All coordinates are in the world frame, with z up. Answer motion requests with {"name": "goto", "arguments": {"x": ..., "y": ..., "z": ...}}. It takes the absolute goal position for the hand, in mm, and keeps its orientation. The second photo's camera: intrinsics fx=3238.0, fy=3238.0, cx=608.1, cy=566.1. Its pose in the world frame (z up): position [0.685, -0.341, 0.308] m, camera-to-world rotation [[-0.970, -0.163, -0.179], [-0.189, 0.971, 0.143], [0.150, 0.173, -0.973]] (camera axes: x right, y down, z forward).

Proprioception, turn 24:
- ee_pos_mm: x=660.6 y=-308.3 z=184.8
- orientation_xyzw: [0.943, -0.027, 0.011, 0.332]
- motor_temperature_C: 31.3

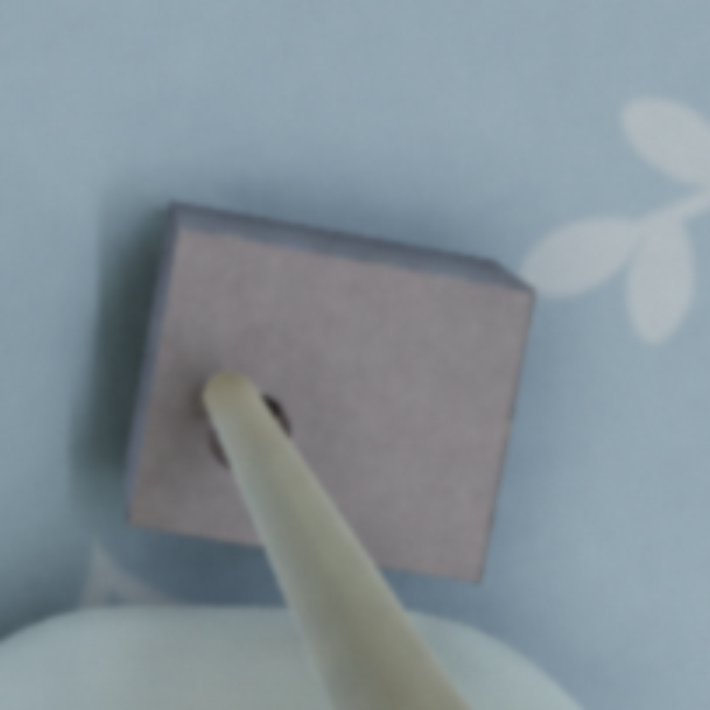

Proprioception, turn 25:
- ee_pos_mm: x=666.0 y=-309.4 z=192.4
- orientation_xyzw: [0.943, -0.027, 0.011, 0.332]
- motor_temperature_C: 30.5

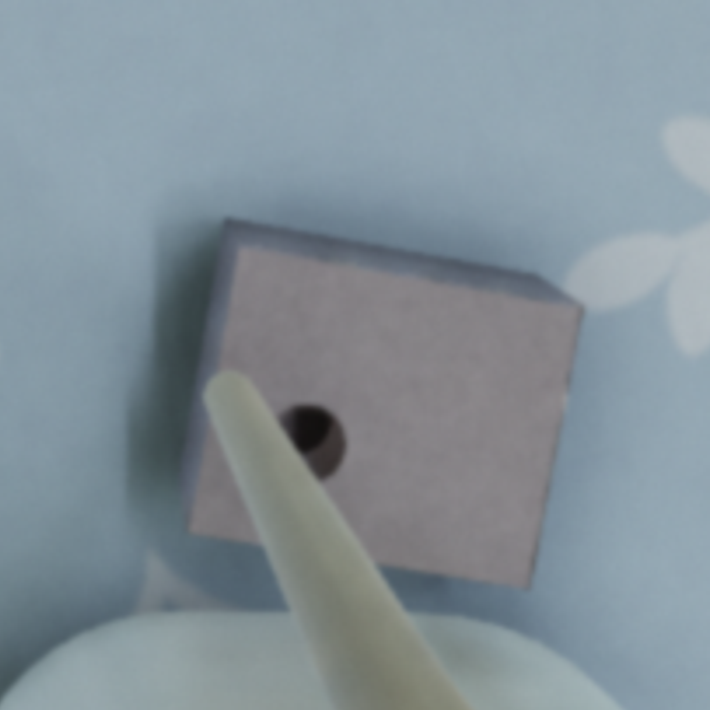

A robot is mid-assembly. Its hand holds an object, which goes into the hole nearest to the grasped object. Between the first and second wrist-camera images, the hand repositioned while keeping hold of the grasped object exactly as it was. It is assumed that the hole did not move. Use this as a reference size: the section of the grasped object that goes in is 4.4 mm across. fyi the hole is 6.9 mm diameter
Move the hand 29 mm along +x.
{"name": "goto", "arguments": {"x": 695.0, "y": -309.4, "z": 192.4}}
